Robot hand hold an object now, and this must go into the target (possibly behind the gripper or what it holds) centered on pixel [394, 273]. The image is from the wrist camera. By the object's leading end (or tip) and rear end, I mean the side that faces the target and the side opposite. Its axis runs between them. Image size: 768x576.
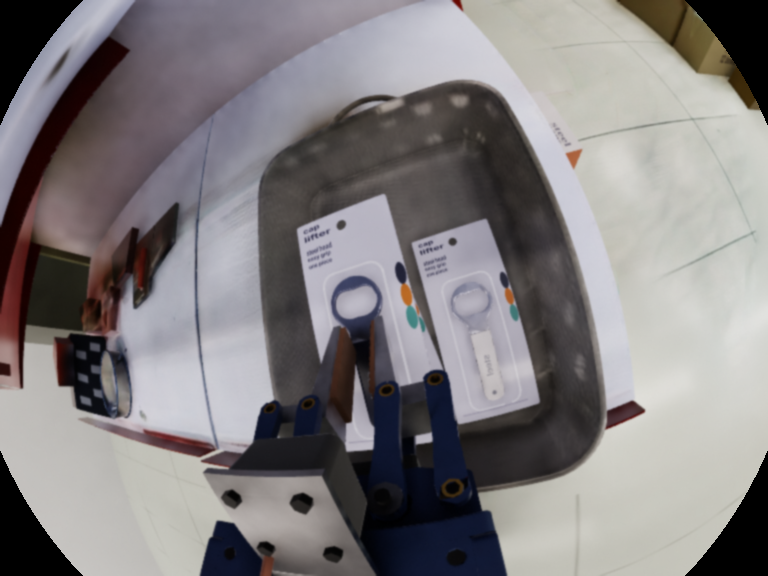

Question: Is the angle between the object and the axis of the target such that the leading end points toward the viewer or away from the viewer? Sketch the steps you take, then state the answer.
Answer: If it were straight, the object would be seen about 24° from end-on
It's seen about 21° from end-on
Its rear end leans 24 - 21 = 3° toward the viewer, so its leading end points away from the viewer
=> Away
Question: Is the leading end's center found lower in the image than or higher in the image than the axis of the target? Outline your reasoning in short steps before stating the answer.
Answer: Leading end at (363, 325), target at (394, 273)
Gap along the axis ≈ 13.0 mm
Pushed straight in, it lands at (371, 325)
Its miss has a component of 56.7 px toward the bottom of the picture
Scale that way ≈ 1.51 px/mm
Offset = 56.7 / 1.51 = 37.5 mm
=> Lower
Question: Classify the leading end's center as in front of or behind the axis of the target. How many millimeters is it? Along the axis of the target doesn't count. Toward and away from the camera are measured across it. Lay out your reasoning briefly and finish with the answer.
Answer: Leading end at (363, 325), target at (394, 273)
Gap along the axis ≈ 13.0 mm
Pushed straight in, it lands at (371, 325)
Its miss has a component of 6.5 px away from the viewer
Scale that way ≈ 1.41 px/mm
Offset = 6.5 / 1.41 = 4.6 mm
=> 4.6 mm behind
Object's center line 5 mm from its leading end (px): (360, 325)
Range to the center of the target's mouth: 19.0 cm
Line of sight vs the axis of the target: 22°
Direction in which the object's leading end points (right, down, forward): [0.29, 0.13, 0.95]
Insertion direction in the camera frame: [0.35, 0.15, 0.93]
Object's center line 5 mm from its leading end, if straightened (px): (359, 324)
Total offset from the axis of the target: 37.7 mm
